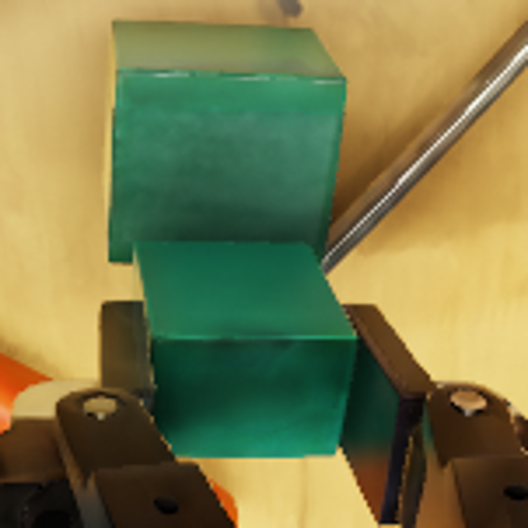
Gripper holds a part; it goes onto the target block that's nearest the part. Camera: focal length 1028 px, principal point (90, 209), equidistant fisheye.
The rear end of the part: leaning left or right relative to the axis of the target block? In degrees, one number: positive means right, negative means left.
0
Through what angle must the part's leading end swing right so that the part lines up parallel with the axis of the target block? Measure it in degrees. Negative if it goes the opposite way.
0
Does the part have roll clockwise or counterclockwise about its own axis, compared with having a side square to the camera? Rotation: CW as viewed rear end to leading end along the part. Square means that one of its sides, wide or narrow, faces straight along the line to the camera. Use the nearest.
Clockwise
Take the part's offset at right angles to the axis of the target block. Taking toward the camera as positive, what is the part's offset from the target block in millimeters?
-23 mm
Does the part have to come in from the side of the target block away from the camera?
Yes
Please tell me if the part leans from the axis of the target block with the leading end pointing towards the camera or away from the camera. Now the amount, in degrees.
Towards, 1°
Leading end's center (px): (217, 296)
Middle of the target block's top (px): (225, 175)
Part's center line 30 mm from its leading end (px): (237, 396)
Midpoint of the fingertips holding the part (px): (234, 354)
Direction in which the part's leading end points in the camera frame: [0.00, -0.45, 0.89]
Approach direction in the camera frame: [0.00, -0.44, 0.90]
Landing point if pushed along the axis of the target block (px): (217, 295)
